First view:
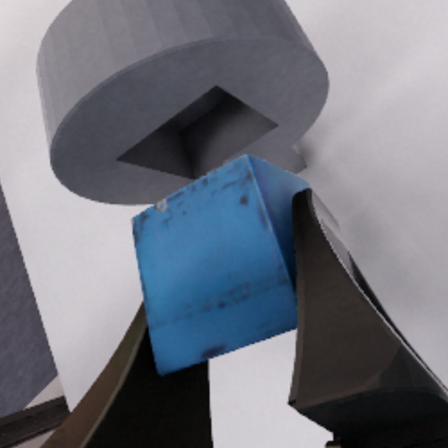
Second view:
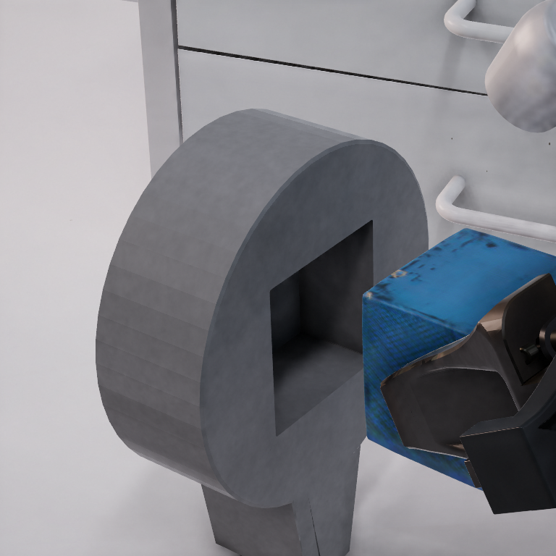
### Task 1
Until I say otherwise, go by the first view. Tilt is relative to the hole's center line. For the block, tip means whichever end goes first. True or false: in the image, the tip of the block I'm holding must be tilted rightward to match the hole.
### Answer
False

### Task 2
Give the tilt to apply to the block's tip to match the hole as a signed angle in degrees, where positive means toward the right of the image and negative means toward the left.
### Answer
-4°

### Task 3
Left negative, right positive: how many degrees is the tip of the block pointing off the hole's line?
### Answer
4°

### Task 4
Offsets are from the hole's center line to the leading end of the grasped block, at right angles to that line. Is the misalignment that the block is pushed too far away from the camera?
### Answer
No

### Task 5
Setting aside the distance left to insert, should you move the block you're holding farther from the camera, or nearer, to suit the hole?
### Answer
Farther
